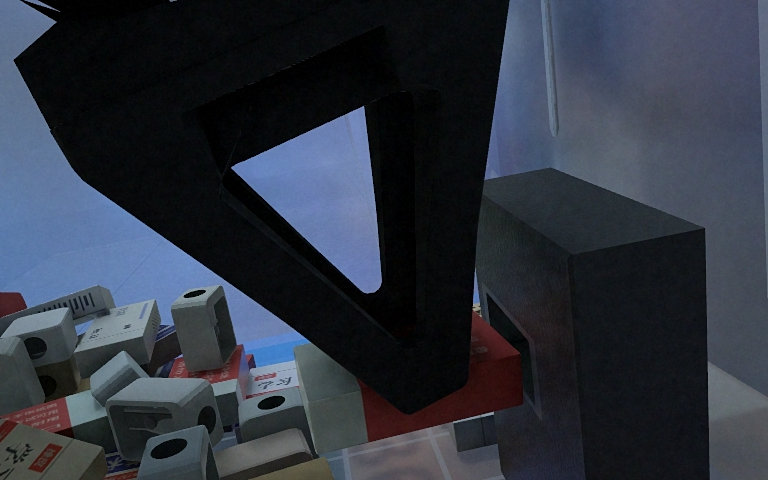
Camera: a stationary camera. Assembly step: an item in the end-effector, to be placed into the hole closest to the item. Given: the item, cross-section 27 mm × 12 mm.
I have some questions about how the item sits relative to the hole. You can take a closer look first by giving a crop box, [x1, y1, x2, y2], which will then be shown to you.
[230, 110, 600, 480]
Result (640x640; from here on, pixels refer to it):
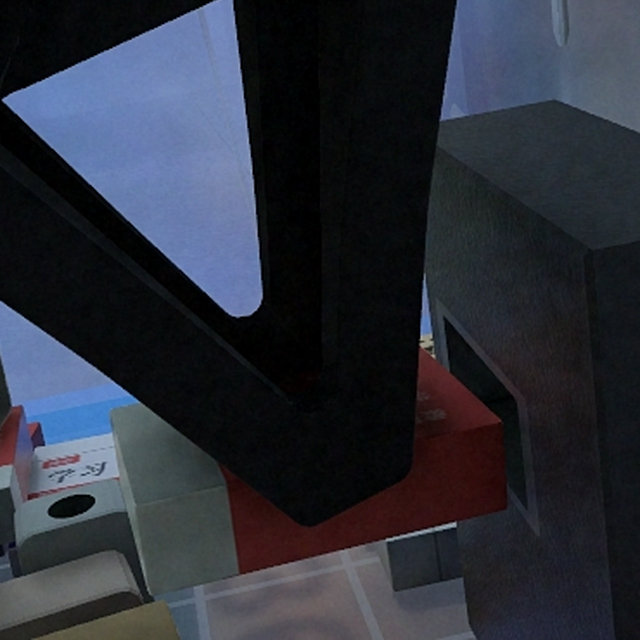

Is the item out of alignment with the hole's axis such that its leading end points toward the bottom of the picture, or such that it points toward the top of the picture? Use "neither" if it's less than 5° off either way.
neither

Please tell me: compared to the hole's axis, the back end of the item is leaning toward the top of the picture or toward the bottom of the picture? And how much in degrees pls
1° down

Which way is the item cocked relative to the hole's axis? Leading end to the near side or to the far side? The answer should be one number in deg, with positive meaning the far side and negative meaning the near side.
7

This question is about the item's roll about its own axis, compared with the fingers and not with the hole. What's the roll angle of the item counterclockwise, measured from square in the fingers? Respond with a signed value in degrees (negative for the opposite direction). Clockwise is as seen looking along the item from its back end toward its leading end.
-2

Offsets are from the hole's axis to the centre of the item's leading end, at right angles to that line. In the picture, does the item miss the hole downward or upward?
It misses downward in the picture.

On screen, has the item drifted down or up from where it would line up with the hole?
Down

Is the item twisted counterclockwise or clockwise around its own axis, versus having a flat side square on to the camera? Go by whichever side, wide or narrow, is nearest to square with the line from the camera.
Clockwise

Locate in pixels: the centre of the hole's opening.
(482, 405)

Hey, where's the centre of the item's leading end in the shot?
(461, 419)

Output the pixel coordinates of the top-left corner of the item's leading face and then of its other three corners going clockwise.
(419, 341), (505, 420), (510, 511), (426, 419)

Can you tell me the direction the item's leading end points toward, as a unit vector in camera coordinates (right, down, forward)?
[0.96, -0.17, 0.20]

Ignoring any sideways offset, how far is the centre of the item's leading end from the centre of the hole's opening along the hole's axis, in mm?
4 mm

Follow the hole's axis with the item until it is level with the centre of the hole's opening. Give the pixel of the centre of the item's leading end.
(488, 414)
